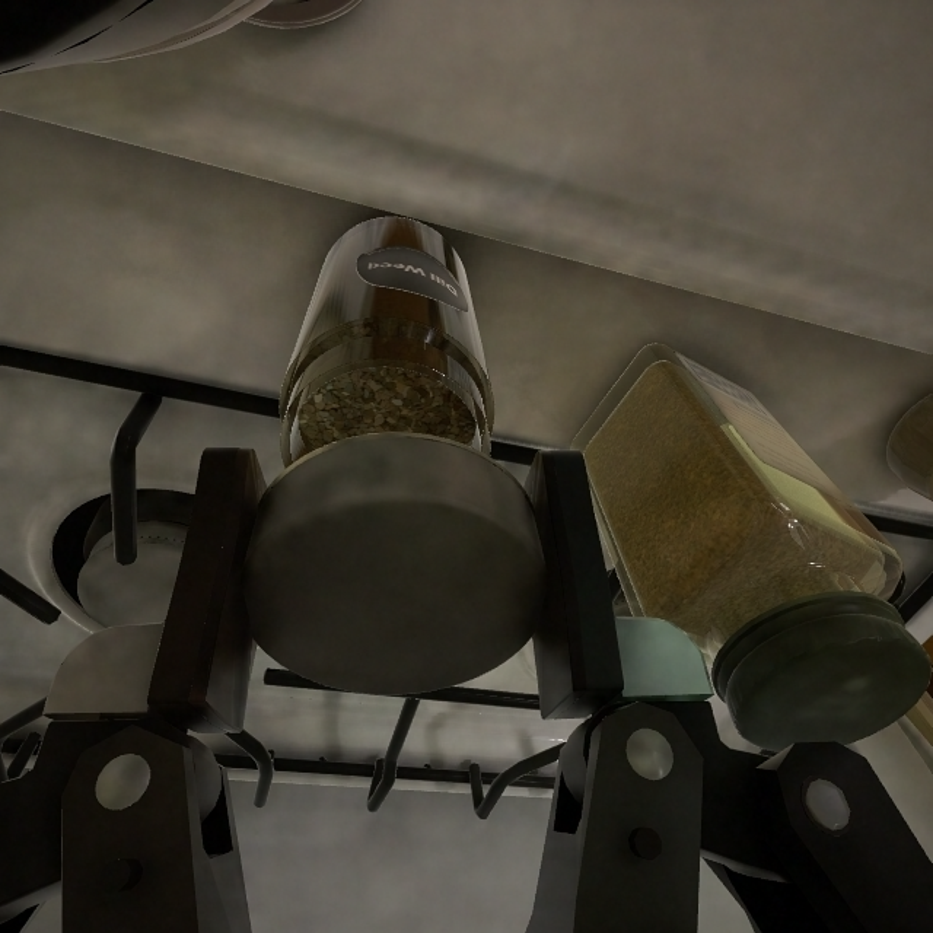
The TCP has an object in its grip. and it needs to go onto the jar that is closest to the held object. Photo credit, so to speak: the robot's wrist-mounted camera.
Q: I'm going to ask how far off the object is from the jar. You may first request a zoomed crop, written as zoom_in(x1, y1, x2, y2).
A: zoom_in(120, 220, 630, 730)
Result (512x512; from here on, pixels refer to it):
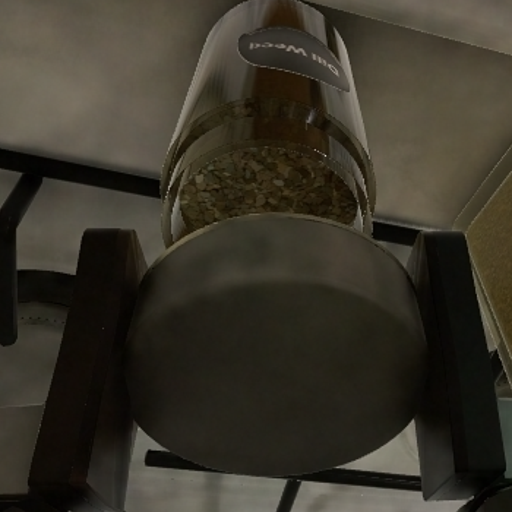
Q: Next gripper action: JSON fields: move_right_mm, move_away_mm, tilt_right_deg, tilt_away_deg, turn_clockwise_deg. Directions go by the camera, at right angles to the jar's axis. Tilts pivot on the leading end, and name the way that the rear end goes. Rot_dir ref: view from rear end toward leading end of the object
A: {"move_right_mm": -2.4, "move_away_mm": -2.3, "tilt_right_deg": -1, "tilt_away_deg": -3, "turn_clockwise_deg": 0}
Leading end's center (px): [279, 325]
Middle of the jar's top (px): [268, 234]
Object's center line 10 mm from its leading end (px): [279, 374]
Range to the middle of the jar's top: 11.7 cm
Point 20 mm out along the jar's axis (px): [265, 305]
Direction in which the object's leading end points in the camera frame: [-0.08, -0.62, 0.78]
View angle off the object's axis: 45.8°
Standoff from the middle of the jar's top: 22 mm
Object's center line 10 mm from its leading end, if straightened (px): [278, 372]
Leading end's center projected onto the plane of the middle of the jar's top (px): [281, 245]
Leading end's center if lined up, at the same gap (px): [264, 314]
